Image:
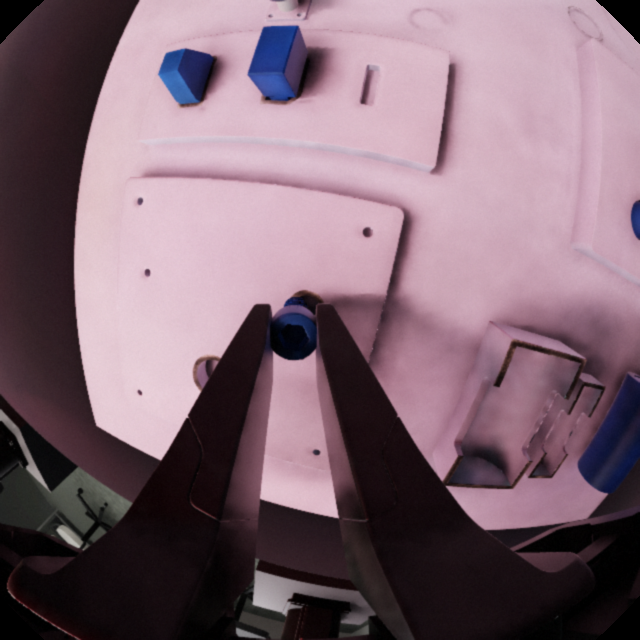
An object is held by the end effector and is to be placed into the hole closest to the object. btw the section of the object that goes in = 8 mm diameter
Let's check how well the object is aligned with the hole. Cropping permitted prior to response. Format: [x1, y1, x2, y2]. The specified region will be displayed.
[230, 270, 340, 380]
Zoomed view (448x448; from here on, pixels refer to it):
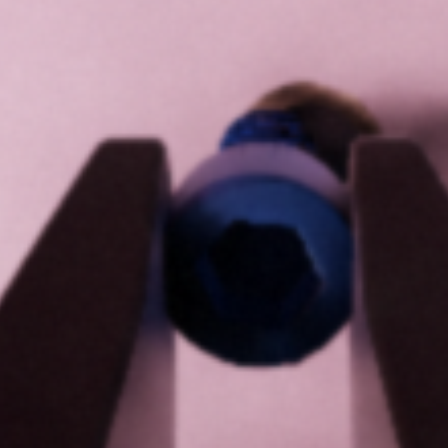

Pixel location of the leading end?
(267, 154)

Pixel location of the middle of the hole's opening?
(311, 158)

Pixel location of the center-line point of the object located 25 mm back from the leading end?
(259, 259)

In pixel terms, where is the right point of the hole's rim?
(368, 160)

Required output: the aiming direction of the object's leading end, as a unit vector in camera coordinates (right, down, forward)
[-0.06, -0.30, 0.95]

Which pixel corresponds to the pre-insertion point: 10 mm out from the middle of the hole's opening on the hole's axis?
(286, 190)

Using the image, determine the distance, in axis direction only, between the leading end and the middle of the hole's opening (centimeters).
0.14 cm

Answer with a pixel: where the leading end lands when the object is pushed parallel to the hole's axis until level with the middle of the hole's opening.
(271, 150)

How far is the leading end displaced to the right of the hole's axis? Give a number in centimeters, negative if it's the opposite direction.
-0.34

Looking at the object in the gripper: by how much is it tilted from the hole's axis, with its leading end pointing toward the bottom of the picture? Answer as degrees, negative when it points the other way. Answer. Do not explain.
-1

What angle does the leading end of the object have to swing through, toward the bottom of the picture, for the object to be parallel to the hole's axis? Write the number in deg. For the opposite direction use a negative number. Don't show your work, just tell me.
1

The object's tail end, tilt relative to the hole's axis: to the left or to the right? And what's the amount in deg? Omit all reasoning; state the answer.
Right, 12°

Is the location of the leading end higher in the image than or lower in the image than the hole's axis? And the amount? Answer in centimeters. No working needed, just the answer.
Higher, 0.05 cm

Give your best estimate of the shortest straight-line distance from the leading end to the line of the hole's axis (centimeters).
0.34 cm
